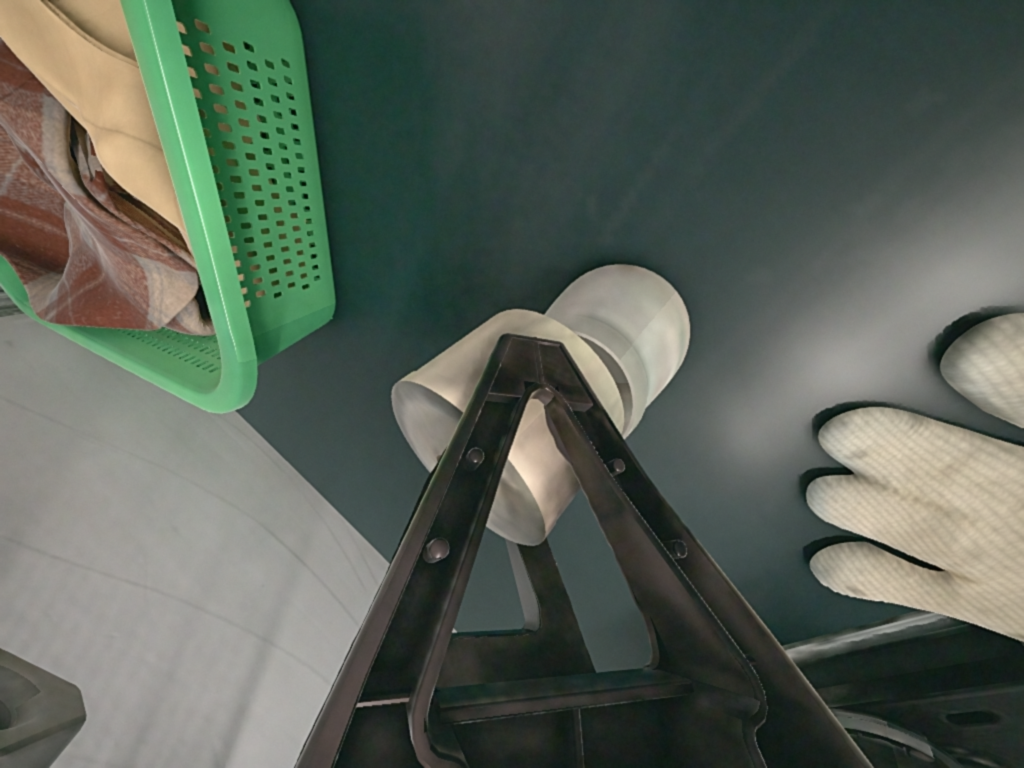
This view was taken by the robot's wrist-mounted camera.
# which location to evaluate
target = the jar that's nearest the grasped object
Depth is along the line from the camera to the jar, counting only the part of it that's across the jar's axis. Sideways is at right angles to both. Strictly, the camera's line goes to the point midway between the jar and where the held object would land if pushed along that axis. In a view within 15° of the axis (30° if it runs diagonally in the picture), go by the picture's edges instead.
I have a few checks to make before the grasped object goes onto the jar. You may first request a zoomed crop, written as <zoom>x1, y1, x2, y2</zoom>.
<zoom>410, 180, 770, 540</zoom>
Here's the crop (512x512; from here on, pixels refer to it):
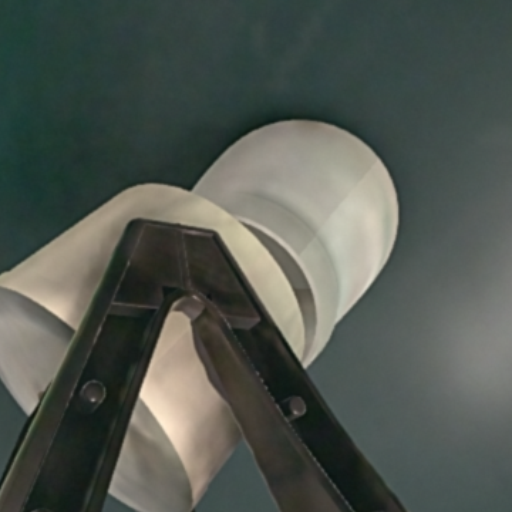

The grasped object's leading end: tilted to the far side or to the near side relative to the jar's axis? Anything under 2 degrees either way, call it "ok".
Near side

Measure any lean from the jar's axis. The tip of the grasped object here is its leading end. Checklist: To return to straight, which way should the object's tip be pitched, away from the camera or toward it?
The tip should be pitched 23° away from the camera.

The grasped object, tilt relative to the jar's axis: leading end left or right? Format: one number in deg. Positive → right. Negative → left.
2

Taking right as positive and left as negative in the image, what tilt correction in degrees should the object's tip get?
-2°

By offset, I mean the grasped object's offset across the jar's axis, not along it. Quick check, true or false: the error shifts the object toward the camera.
True
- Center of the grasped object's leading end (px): [191, 295]
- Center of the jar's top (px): [216, 310]
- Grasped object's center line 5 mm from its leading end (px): [176, 309]
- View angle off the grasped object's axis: 56 degrees
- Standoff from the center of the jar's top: 11.3 mm
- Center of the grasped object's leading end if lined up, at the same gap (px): [198, 332]
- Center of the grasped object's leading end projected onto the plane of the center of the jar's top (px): [210, 275]
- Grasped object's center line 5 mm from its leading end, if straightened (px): [181, 304]
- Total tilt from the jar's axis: 23 degrees
